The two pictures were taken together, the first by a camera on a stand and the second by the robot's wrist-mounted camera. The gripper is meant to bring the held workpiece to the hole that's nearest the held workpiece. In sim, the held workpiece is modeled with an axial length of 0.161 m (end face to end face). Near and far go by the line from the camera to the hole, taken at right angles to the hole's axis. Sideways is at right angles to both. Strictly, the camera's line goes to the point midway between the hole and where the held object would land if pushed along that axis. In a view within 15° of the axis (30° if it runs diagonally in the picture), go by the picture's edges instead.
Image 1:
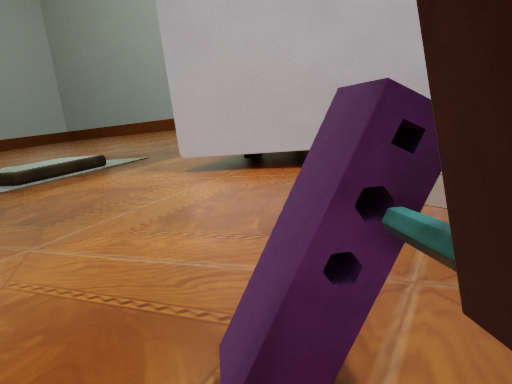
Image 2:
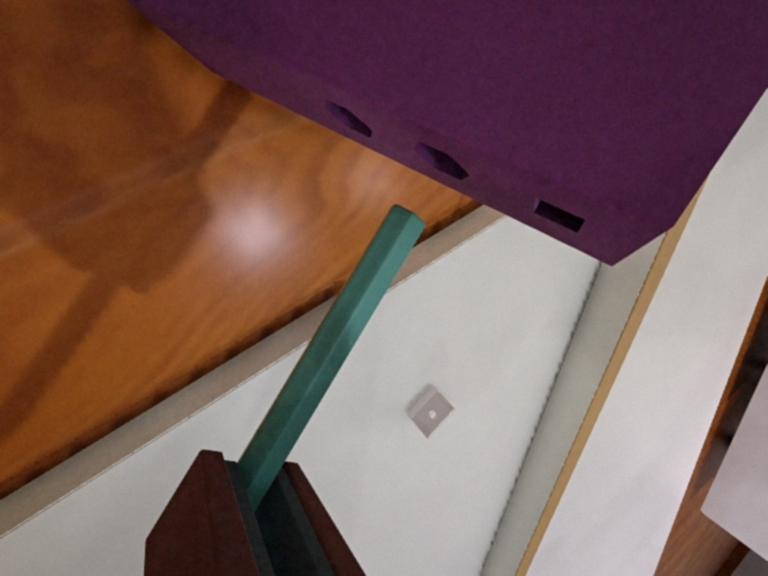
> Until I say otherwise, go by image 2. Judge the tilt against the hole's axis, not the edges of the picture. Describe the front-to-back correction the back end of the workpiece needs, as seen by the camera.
Leaning away from the camera

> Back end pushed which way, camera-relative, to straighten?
Away from the camera.

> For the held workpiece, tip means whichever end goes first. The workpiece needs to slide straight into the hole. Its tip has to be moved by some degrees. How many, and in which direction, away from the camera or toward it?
8 degrees, toward the camera.

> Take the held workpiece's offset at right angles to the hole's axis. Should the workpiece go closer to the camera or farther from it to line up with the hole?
Closer
